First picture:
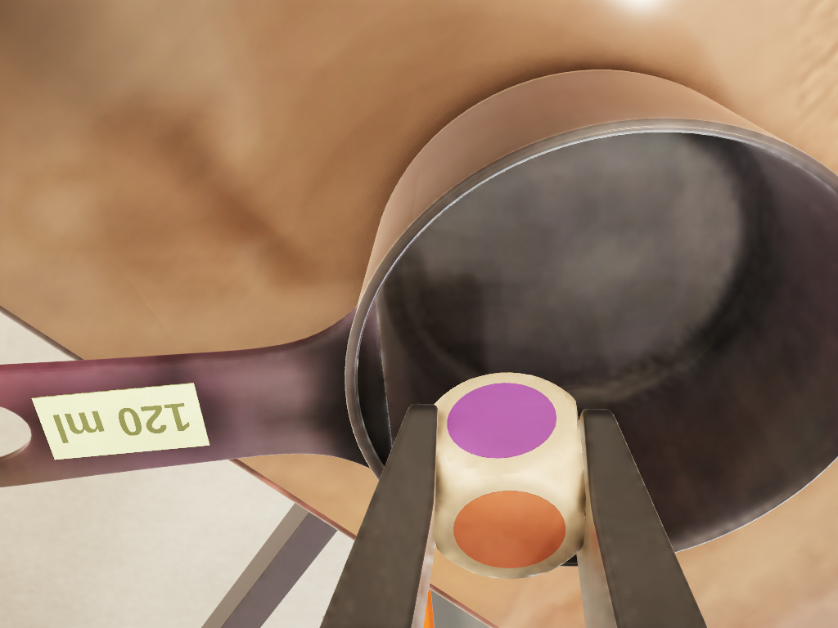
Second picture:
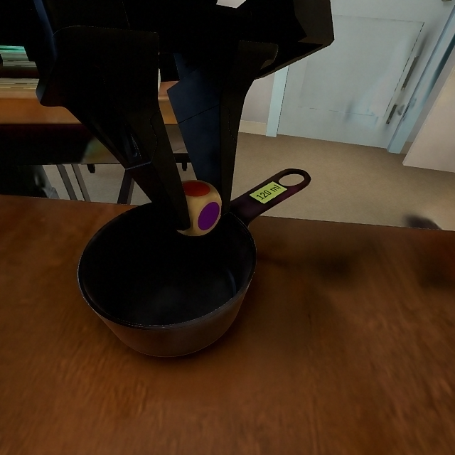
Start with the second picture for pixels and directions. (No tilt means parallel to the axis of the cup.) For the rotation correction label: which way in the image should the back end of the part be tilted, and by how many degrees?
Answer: Left, 3°

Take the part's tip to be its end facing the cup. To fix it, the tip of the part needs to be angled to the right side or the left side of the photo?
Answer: It needs to be angled to the right side.

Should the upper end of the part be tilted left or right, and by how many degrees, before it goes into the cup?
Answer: Left, 3 degrees

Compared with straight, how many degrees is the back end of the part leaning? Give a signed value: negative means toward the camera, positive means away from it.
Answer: +6°

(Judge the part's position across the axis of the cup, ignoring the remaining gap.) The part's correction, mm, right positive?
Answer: -11.9 mm

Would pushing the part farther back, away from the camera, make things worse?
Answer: Yes

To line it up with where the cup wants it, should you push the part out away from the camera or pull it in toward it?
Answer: Pull in

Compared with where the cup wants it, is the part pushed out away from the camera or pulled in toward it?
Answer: Pushed out
